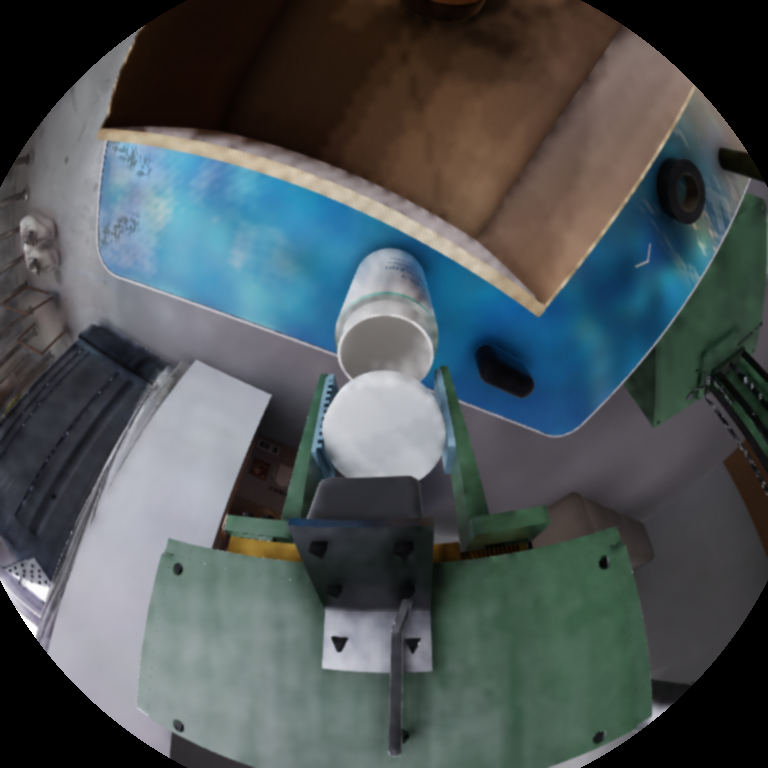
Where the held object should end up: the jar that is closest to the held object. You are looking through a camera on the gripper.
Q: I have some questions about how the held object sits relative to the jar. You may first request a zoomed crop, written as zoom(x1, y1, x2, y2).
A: zoom(210, 260, 500, 550)
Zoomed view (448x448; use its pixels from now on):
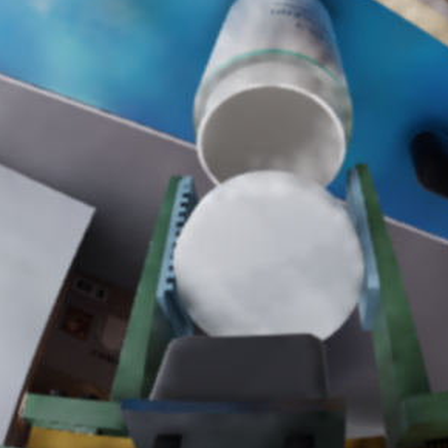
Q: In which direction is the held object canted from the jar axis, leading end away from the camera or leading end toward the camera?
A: Away
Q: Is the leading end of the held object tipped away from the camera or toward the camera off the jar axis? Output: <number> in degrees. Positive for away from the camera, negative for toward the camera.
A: 24
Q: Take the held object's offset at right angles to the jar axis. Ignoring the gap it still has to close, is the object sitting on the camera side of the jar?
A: No
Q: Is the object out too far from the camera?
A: Yes
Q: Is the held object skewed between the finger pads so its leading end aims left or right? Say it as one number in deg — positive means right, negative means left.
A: 0
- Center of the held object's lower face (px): (270,254)
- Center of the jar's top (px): (270,149)
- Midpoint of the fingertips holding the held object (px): (270,198)
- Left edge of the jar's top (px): (196,145)
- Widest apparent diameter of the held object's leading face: 172 px
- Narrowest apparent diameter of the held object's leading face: 157 px
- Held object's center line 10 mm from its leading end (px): (268,269)
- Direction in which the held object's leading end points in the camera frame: [0.04, -0.26, 0.96]
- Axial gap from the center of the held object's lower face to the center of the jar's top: 18.6 mm
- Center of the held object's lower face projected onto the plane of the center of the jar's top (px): (272,211)
